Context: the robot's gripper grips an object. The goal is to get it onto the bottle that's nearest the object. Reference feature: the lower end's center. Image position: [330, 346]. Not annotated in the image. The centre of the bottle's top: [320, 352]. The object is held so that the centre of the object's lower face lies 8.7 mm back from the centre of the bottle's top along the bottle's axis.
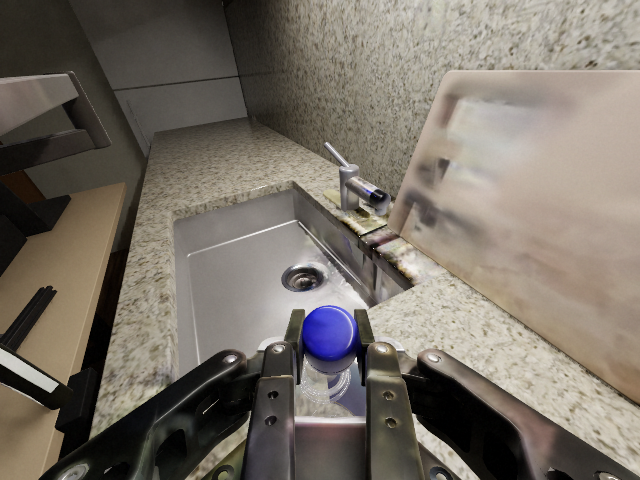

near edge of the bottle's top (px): [322, 373]
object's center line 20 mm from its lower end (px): [329, 331]
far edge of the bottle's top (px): [318, 334]
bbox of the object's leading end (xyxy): [304, 321, 357, 375]
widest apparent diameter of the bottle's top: 42 px
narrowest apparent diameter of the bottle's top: 39 px
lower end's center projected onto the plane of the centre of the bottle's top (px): [331, 354]
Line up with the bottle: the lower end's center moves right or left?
left
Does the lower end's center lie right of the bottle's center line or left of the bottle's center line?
right
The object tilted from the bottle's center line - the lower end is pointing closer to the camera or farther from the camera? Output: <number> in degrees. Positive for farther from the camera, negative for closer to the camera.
+10
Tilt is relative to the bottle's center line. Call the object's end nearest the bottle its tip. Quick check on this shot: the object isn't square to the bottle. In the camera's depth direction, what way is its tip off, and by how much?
Away from the camera, 10°
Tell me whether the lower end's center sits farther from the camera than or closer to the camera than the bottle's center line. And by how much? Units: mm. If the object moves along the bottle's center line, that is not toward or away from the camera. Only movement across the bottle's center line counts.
closer, 2.4 mm
